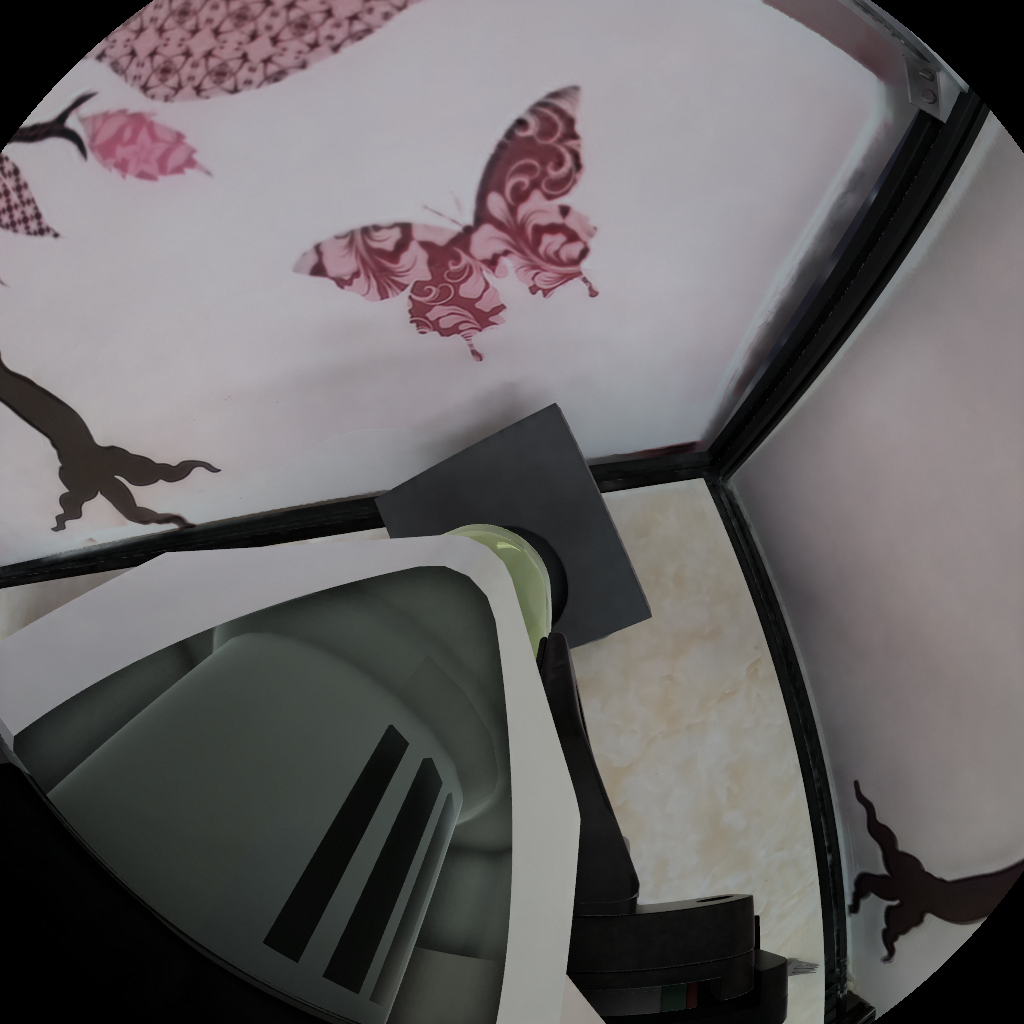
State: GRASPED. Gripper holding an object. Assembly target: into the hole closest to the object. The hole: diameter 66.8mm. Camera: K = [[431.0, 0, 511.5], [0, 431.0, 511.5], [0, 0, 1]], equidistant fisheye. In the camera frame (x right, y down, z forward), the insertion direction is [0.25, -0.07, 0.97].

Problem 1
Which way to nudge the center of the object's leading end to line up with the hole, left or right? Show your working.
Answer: Leading end at (487, 584), hole at (506, 586)
Gap along the axis ≈ 27.0 mm
Pushed straight in, it lands at (502, 573)
Its miss has a component of 4.3 px left
Scale that way ≈ 1.78 px/mm
Offset = 4.3 / 1.78 = 2.4 mm
Answer: right

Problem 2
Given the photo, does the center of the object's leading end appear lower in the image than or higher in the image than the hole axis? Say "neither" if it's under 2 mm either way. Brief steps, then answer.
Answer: Leading end at (487, 584), hole at (506, 586)
Gap along the axis ≈ 27.0 mm
Pushed straight in, it lands at (502, 573)
Its miss has a component of 13.1 px toward the top of the picture
Scale that way ≈ 1.79 px/mm
Offset = 13.1 / 1.79 = 7.3 mm
Answer: higher

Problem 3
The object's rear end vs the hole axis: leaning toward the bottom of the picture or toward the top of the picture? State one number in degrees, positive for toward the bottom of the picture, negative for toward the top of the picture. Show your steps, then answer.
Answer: Leading end at (487, 584)
10 mm back along its center line: (481, 593)
If it were straight, that would be at (480, 589)
The difference has a component of 4.2 px toward the bottom of the picture
At about 2.09 px/mm, that's 4.2 / 2.09 = 2.0 mm
Its rear end leans asin(2.0 / 10) = 12° that way, so its leading end points toward the top of the picture
Answer: 12
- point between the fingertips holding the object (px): (533, 651)
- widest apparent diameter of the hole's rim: 123 px
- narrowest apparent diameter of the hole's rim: 114 px
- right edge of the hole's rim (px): (568, 589)
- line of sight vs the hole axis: 21°
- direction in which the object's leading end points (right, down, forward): [0.22, -0.27, 0.94]
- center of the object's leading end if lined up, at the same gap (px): (492, 599)
